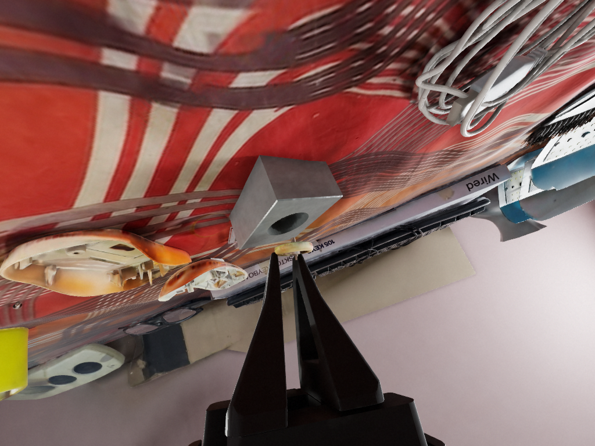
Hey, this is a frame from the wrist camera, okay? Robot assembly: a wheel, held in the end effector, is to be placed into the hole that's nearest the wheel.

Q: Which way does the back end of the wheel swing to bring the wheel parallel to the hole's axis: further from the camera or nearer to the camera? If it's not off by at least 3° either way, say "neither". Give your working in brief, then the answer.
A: If it were straight, the wheel would be seen about 75° from end-on
It's seen about 80° from end-on
Its back end leans 80 - 75 = 5° further from the camera, so its leading end points nearer to the camera
Answer: nearer

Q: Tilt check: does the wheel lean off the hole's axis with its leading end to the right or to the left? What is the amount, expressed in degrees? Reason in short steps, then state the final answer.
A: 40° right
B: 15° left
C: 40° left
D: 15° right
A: Leading end at [292, 237]
10 mm back along its center line: [294, 253]
If it were straight, that would be at [298, 252]
The difference has a component of 4.1 px to the left
At about 1.6 px/mm, that's 4.1 / 1.6 = 2.6 mm
Its back end leans asin(2.6 / 10) = 15° that way, so its leading end points to the right
Answer: D

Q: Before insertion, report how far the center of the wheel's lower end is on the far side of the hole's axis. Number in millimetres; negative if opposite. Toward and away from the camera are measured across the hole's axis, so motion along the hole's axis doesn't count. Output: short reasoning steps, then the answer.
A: Leading end at [292, 237], hole at [288, 224]
Gap along the axis ≈ 6.5 mm
Pushed straight in, it lands at [289, 228]
Its miss has a component of 4.2 px further from the camera
Scale that way ≈ 0.49 px/mm
Offset = 4.2 / 0.49 = 8.6 mm
Answer: 8.6

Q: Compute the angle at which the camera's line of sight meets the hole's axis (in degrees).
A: 72°

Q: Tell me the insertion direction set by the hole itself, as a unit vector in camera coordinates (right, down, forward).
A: [-0.36, -0.88, 0.31]

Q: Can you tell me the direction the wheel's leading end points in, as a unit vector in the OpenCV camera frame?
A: [-0.12, -0.96, 0.24]

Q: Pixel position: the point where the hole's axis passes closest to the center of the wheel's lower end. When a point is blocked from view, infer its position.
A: [291, 234]
